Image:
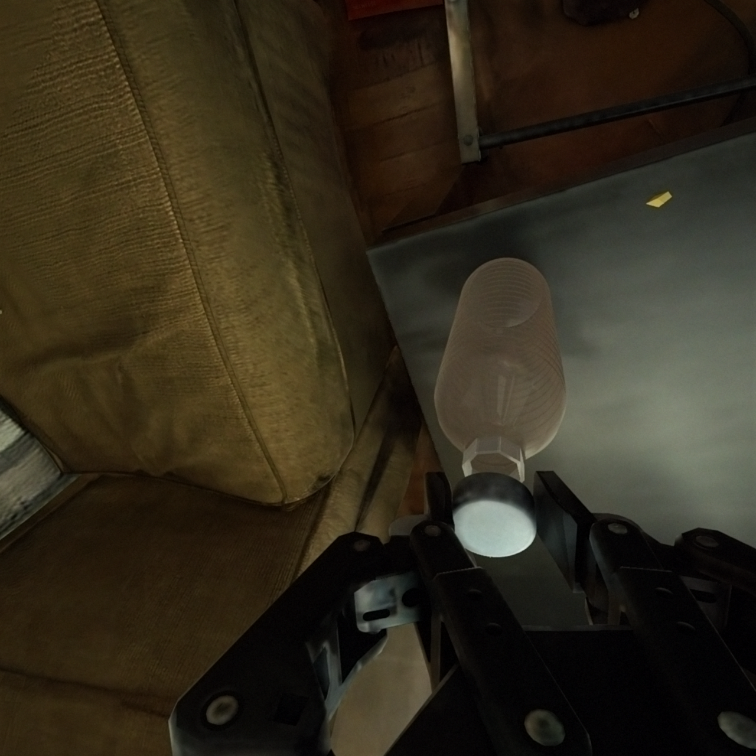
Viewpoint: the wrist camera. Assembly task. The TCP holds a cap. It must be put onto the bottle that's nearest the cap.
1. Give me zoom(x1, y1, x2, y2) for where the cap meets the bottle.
zoom(420, 420, 570, 570)
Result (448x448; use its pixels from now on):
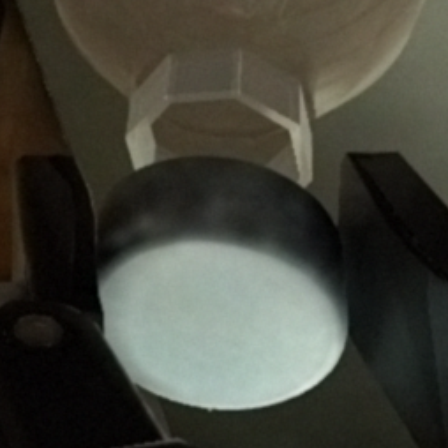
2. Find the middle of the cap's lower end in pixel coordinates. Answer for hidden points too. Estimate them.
(213, 245)
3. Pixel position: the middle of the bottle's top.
(217, 159)
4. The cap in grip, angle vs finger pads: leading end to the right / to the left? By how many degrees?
12° right
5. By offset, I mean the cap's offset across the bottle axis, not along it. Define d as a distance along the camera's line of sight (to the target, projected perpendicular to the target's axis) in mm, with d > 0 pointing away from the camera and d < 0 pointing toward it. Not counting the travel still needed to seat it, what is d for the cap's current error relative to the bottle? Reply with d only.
-1.9
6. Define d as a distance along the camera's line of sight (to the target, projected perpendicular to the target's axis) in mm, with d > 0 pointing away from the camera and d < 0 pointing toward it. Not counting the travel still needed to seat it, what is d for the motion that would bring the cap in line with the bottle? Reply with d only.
1.9
